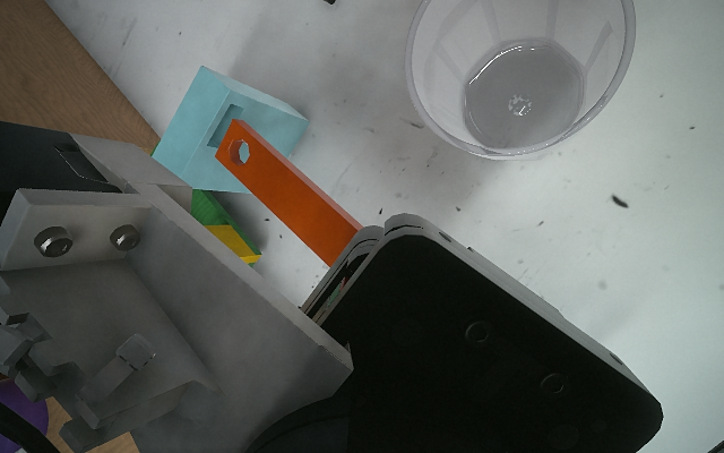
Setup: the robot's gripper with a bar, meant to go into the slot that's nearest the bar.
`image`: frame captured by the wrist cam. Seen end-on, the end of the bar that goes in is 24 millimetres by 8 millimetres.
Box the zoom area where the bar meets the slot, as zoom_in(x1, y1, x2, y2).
zoom_in(170, 80, 370, 280)
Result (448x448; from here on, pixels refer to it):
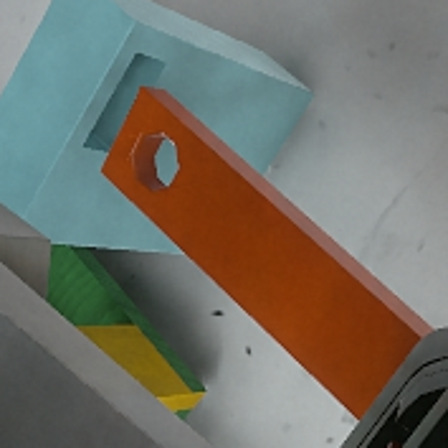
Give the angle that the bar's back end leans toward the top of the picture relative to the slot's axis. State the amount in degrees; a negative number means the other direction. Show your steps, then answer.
Leading end at (131, 130)
50 mm back along its center line: (271, 259)
If it were straight, that would be at (272, 259)
The difference has a component of 1.5 px toward the bottom of the picture
At about 4.51 px/mm, that's 1.5 / 4.51 = 0.3 mm
Its back end leans asin(0.3 / 50) = 0° that way
So: 0
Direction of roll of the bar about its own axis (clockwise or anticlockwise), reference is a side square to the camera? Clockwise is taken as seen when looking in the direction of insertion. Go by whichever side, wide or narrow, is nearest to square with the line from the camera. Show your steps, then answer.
Across its leading end, its midline runs from (111, 172) to (153, 87)
Square to the camera, that would run from (96, 167) to (166, 94)
So it's rolled about 26° anticlockwise
So: Anticlockwise
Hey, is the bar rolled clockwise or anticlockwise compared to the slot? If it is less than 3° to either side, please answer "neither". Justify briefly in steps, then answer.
Across its leading end, its midline runs from (111, 172) to (153, 87)
Matched to the slot, that would run from (107, 171) to (157, 88)
So it's rolled about 6° anticlockwise
So: Anticlockwise
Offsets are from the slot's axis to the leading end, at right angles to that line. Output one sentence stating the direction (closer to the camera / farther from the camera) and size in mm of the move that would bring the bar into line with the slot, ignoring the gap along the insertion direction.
Move it 5.5 mm farther from the camera.
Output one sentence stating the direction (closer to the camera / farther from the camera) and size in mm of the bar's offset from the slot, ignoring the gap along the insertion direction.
The bar is 5.5 mm closer to the camera.
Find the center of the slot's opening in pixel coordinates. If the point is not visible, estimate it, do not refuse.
(124, 104)
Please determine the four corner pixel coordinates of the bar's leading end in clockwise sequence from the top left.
(140, 84), (165, 89), (123, 173), (98, 171)
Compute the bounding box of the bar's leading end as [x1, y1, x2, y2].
[98, 84, 165, 173]
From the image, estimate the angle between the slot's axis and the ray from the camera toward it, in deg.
52°
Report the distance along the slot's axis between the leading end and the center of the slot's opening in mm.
10.8 mm
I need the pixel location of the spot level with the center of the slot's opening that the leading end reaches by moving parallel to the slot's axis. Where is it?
(103, 104)
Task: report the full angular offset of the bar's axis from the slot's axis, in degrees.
1°
